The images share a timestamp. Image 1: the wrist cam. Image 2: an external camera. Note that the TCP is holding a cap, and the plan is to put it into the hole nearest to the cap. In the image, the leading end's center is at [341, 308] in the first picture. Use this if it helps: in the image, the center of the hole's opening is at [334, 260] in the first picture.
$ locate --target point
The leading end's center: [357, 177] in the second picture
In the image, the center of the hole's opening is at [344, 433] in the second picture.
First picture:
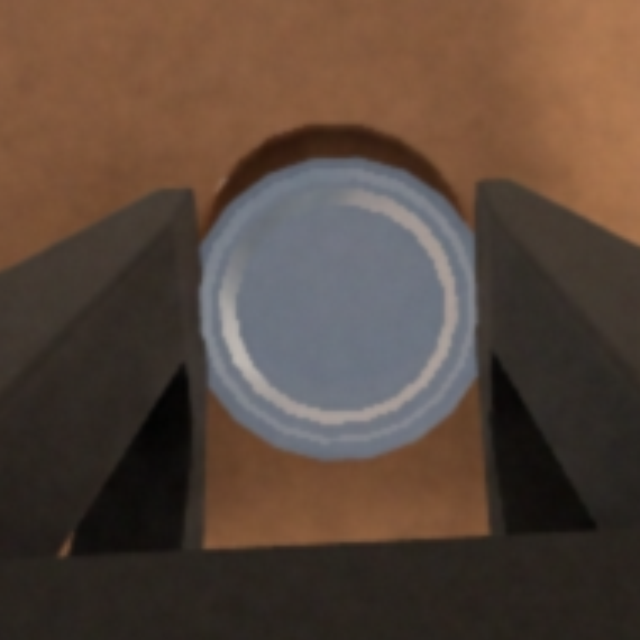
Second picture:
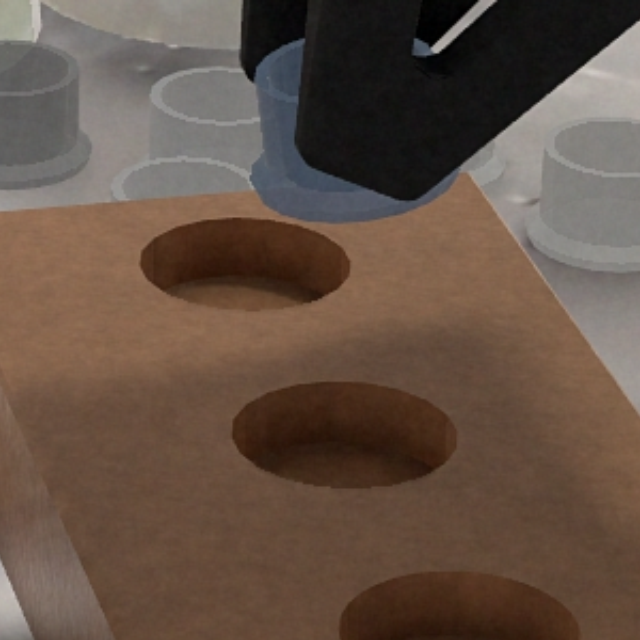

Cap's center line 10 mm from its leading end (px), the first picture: [339, 306]
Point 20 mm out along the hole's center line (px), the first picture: [325, 284]
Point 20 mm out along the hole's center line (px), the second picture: [351, 270]
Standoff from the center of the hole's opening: 30 mm
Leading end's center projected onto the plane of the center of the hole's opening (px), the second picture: [347, 426]
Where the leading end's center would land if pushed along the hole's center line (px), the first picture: [352, 267]

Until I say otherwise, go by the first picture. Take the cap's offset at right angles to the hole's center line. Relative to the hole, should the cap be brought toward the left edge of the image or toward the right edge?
It should be brought toward the left edge.

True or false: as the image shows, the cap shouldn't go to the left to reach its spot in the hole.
False

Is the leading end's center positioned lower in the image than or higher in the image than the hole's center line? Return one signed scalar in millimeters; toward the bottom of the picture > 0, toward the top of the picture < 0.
1

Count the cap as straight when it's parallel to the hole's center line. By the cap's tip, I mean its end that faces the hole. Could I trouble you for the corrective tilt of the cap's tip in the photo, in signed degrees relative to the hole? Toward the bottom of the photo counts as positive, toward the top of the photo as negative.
-8.1°

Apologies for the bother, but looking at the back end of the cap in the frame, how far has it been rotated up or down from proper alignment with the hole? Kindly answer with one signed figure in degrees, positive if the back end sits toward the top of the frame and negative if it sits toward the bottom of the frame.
+8.1°

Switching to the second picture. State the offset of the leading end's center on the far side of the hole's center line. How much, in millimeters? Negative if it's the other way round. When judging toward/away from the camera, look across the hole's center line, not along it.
2
